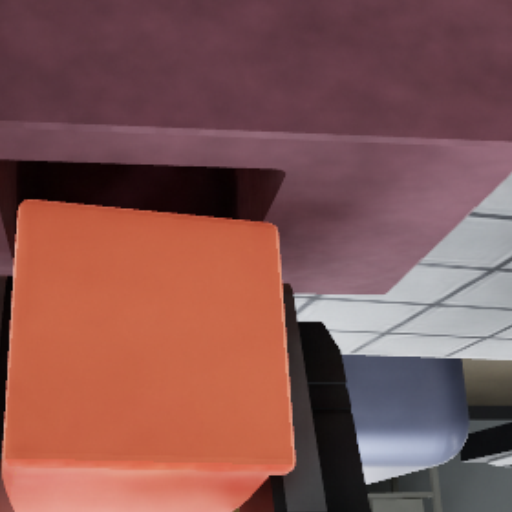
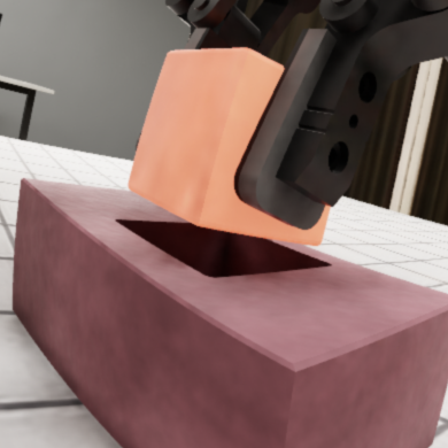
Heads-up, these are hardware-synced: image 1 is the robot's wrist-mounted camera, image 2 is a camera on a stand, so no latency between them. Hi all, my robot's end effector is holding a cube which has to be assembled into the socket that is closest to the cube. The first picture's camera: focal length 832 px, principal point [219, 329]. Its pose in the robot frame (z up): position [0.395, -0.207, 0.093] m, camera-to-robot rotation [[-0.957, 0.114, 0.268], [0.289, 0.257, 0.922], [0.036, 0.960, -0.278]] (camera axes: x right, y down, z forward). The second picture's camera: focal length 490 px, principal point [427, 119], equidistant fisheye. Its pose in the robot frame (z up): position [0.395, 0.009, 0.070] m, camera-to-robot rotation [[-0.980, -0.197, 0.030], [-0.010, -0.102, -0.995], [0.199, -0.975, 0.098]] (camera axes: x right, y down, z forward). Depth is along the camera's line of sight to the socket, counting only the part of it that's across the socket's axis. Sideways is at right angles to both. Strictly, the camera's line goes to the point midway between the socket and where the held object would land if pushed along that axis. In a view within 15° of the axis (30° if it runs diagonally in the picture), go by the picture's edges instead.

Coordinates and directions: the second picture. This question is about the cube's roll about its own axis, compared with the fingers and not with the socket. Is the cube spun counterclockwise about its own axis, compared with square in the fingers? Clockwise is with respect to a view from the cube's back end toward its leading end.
No
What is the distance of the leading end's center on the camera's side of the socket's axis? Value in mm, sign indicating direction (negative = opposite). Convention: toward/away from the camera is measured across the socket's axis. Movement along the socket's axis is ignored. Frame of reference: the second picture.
+1.2
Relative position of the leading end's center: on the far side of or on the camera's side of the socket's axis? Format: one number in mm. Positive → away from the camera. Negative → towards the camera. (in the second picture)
-1.2
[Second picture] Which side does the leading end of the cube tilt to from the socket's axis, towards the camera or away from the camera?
Towards
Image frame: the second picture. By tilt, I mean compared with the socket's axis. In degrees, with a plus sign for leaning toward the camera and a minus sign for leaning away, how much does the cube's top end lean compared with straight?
-5°
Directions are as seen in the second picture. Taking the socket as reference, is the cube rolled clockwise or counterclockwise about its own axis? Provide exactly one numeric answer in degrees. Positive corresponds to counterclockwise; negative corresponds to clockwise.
-7
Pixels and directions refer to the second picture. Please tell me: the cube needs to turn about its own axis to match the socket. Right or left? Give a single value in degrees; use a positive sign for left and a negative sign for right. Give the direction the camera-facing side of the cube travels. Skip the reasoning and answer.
-7
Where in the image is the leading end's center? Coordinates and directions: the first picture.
[133, 267]
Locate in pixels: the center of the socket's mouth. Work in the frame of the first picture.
[134, 224]
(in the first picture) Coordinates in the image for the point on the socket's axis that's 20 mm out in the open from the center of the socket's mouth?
[135, 352]
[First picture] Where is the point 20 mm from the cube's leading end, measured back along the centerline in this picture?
[133, 392]
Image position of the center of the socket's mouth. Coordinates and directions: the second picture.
[222, 244]
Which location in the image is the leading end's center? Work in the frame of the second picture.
[220, 219]
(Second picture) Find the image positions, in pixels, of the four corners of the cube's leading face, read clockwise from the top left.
[124, 188], [236, 214], [323, 248], [195, 226]
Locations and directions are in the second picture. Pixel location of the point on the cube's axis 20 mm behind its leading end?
[242, 136]
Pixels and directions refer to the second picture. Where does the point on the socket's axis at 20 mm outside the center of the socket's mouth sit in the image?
[236, 162]
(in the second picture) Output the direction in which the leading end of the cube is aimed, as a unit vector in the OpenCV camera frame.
[-0.23, 0.95, -0.20]
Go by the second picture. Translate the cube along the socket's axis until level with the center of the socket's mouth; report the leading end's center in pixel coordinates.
[216, 244]
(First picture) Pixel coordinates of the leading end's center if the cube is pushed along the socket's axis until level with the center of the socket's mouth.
[133, 229]
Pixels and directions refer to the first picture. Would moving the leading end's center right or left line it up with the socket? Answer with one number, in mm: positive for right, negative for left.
+0.2
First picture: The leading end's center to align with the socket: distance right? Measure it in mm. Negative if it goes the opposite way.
+0.2
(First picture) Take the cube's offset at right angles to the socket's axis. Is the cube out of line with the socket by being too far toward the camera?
No
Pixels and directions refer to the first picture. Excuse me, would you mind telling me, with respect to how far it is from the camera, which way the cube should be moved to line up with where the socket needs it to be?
Nearer the camera
